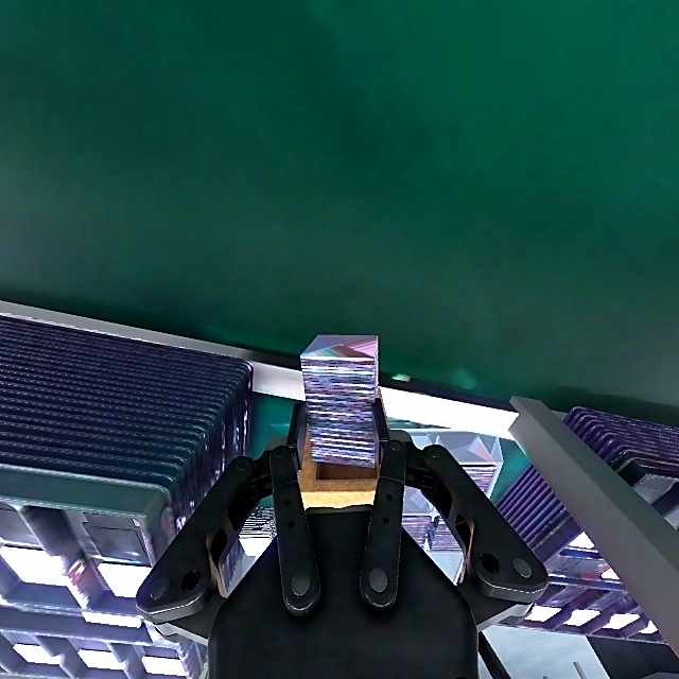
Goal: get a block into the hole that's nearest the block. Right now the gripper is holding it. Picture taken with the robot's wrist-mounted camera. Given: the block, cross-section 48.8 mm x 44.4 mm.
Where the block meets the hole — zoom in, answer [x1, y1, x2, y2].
[240, 320, 430, 510]
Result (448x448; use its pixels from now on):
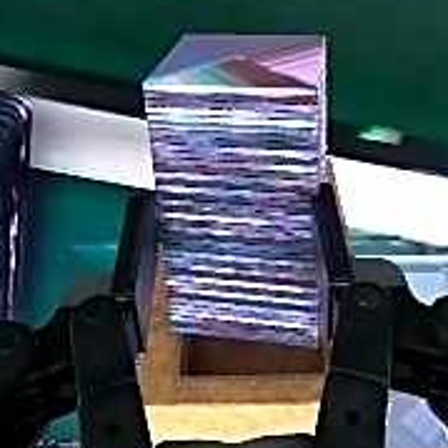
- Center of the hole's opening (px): (254, 314)
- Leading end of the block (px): (253, 289)
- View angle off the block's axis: 48°
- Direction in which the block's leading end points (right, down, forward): [0.05, 0.94, 0.33]
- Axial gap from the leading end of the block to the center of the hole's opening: 7.0 mm
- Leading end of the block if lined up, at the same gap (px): (254, 300)
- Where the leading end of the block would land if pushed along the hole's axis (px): (254, 303)
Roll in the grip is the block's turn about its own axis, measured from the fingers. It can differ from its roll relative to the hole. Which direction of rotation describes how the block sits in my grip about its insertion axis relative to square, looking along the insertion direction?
Clockwise
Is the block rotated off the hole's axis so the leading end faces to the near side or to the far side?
Near side
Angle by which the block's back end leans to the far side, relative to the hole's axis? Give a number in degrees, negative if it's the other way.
7
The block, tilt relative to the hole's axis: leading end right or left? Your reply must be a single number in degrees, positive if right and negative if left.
1
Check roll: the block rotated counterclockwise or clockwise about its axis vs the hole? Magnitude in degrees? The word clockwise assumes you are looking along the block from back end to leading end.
11° clockwise
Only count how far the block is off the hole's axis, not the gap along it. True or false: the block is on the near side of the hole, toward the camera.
False
